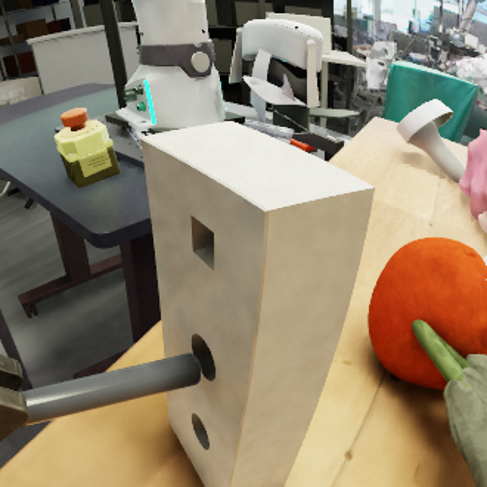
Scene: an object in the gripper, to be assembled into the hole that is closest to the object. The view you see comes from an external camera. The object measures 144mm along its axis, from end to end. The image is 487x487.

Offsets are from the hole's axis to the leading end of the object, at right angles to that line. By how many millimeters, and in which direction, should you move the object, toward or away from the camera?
2.3 mm toward the camera

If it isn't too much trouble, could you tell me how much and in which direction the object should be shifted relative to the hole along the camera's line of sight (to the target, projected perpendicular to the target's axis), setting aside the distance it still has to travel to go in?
2.3 mm toward the camera

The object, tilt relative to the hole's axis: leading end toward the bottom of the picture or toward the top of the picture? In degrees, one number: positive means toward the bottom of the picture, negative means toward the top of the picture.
7.1

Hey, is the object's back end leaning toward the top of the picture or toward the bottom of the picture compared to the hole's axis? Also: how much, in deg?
7.1° up
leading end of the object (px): [197, 367]
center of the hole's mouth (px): [203, 357]
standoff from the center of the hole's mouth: 0.0025 m
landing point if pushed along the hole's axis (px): [203, 365]
